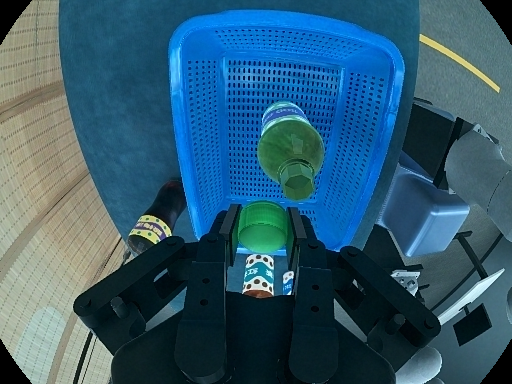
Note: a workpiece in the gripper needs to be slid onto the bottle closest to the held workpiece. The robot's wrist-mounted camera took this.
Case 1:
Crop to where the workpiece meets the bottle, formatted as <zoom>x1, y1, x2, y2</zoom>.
<zoom>180, 130, 340, 290</zoom>
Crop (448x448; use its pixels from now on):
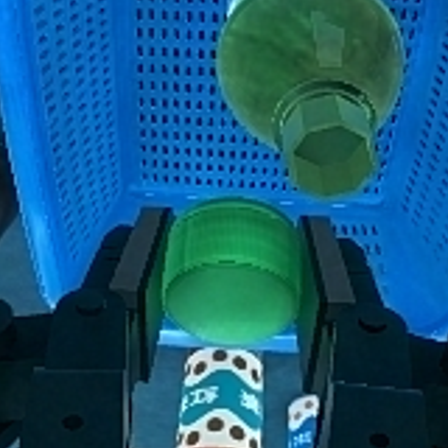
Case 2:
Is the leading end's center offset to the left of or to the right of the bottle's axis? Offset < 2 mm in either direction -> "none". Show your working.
Leading end at (234, 246), bottle at (332, 162)
Gap along the axis ≈ 24.0 mm
Pushed straight on, it lands at (237, 184)
Its miss has a component of 96.4 px left
Scale that way ≈ 3.84 px/mm
Offset = 96.4 / 3.84 = 25.1 mm
=> left
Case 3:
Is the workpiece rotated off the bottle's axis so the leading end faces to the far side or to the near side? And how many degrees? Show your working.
If it were straight, the workpiece would be seen about 42° from end-on
It's seen about 46° from end-on
Its rear end leans 46 - 42 = 4° to the far side, so its leading end points to the near side
=> 4 deg to the near side
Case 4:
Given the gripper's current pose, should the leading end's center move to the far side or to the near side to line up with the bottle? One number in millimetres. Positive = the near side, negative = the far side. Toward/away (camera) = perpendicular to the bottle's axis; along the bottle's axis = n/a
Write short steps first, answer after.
Leading end at (234, 246), bottle at (332, 162)
Gap along the axis ≈ 24.0 mm
Pushed straight on, it lands at (237, 184)
Its miss has a component of 15.6 px to the far side
Scale that way ≈ 3.16 px/mm
Offset = 15.6 / 3.16 = 4.9 mm
=> +4.9
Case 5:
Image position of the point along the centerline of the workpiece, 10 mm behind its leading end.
(232, 278)
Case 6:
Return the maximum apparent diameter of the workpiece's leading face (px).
132
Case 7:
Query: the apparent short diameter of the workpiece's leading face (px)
93
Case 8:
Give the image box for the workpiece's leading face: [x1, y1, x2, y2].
[168, 196, 300, 288]
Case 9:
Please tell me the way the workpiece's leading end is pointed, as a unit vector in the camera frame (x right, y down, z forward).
[0.07, -0.62, 0.78]
